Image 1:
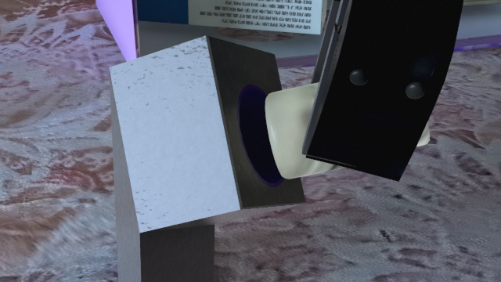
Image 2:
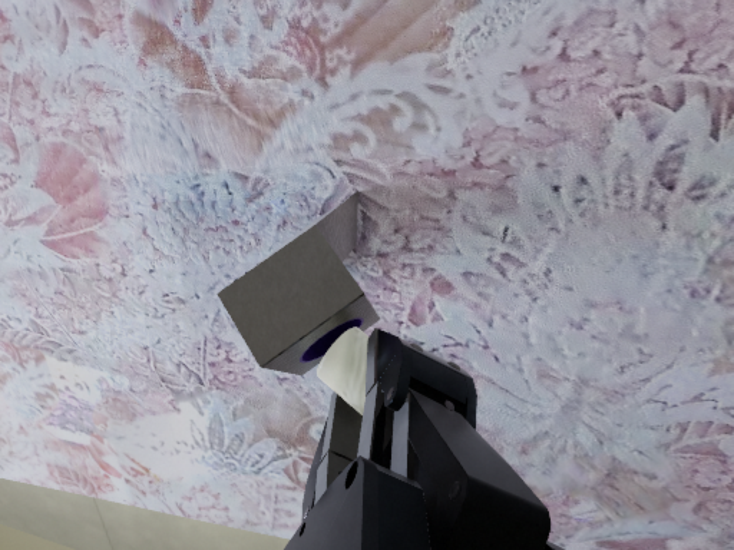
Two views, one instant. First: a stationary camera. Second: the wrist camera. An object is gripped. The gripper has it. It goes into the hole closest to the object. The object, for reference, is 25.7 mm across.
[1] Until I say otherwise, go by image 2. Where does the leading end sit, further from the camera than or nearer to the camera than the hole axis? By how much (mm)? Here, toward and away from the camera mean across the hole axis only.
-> 2 mm further

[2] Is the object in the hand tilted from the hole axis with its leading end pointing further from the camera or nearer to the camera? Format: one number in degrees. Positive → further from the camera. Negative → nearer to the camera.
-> 1

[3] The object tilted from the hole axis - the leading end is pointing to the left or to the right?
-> Left

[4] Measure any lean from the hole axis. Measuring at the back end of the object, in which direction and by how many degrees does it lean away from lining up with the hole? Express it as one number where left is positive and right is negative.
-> -16°
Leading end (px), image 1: (274, 137)
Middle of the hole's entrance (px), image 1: (263, 135)
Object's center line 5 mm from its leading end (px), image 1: (290, 133)
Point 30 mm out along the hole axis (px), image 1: (356, 110)
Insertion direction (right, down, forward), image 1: [-0.88, 0.23, 0.42]
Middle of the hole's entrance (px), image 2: (332, 340)
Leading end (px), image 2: (336, 350)
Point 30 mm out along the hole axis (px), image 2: (373, 402)
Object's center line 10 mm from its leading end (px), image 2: (354, 365)
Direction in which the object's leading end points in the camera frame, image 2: [-0.77, -0.58, 0.27]
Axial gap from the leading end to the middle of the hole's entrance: 4 mm
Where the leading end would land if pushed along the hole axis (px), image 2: (331, 342)
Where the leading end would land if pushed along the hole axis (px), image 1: (262, 140)

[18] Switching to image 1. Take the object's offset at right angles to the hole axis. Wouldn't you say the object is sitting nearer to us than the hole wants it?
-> Yes

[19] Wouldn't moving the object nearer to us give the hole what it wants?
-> No

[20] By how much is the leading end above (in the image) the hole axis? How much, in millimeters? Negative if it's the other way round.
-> -1

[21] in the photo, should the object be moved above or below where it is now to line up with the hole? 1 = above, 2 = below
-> 1
